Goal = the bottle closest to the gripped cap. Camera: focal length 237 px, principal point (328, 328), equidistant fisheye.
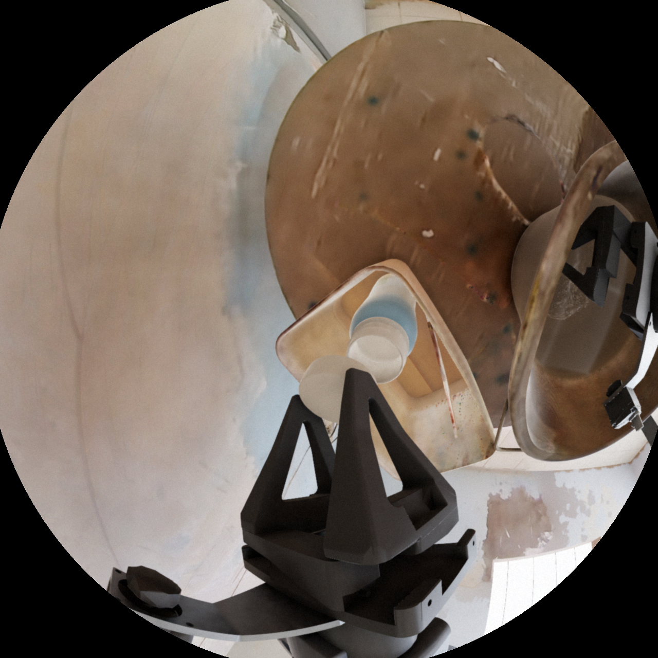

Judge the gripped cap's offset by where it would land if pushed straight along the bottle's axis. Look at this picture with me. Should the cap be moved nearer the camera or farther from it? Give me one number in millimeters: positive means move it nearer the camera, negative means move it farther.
+11.9 mm
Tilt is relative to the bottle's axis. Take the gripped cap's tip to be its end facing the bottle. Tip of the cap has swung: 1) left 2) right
1
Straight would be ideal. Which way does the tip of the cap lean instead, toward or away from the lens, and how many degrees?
Toward the lens, 6°
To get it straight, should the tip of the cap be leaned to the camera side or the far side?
Lean it 6° to the far side.
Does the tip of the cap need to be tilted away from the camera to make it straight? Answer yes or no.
yes
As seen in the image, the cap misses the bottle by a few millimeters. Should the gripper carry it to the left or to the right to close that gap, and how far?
To the right, 12.7 mm
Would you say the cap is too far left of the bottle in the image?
Yes
